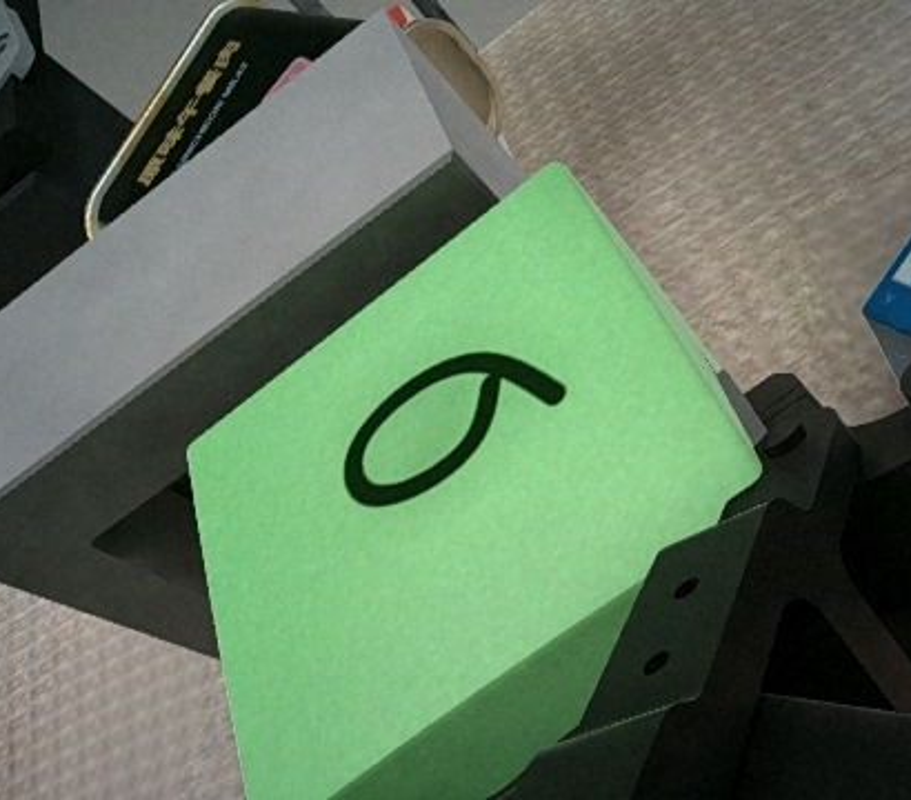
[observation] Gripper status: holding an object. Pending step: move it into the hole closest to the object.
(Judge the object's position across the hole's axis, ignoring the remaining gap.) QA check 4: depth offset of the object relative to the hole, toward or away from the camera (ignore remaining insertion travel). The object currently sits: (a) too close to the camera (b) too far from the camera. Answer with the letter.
a
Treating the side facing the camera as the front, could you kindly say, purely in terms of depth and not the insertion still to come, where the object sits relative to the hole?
In front of it
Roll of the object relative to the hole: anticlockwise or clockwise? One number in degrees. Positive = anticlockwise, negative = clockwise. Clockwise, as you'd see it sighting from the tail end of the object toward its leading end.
-1
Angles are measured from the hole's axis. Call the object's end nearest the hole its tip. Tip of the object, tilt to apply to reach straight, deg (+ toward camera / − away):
7°
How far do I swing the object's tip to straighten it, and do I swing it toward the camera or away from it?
7°, toward the camera
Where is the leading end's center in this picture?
(490, 419)
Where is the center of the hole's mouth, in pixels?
(377, 505)
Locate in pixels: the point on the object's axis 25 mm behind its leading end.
(537, 526)
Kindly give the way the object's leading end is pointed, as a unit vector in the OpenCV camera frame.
[-0.33, -0.64, 0.70]
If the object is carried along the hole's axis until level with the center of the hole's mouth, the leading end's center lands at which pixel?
(466, 361)
